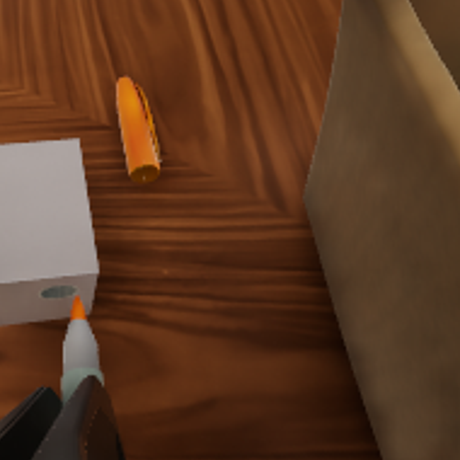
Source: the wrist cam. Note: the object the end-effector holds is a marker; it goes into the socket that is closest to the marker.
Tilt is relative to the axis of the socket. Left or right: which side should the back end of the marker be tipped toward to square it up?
Right
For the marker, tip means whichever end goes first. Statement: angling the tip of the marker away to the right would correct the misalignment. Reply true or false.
false
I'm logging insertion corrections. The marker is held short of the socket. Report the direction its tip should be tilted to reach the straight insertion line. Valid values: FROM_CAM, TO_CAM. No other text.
TO_CAM
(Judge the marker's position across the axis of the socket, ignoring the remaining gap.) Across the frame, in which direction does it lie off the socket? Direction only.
right
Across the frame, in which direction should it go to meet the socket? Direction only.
left
